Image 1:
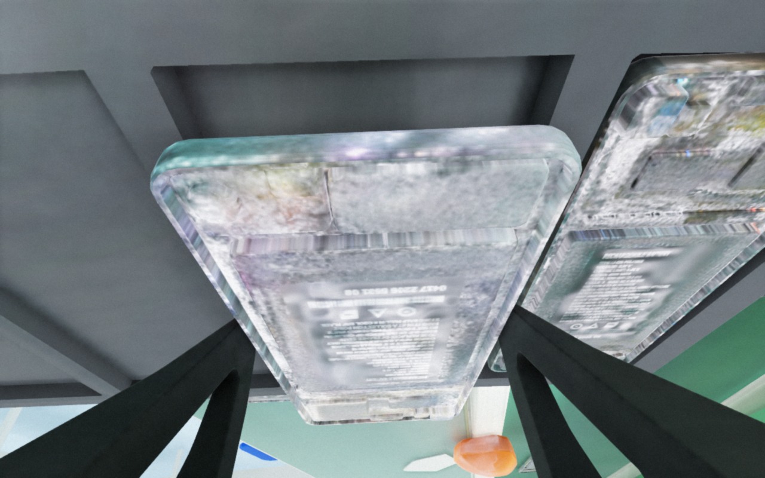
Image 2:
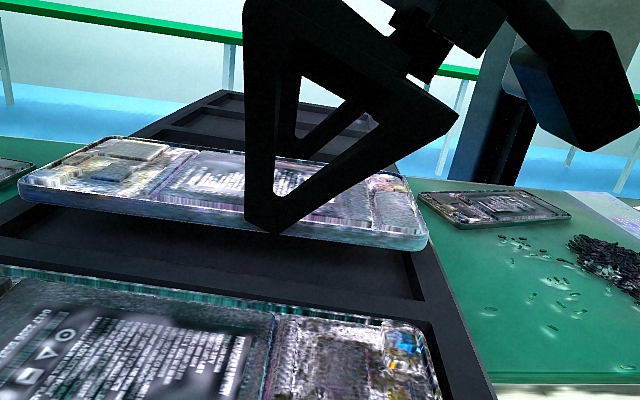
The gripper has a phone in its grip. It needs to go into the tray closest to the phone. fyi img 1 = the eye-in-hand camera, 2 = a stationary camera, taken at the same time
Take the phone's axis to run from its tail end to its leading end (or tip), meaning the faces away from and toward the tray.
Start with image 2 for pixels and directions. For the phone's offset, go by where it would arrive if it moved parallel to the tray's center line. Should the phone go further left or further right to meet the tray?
left

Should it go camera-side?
No.

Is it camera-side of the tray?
Yes.
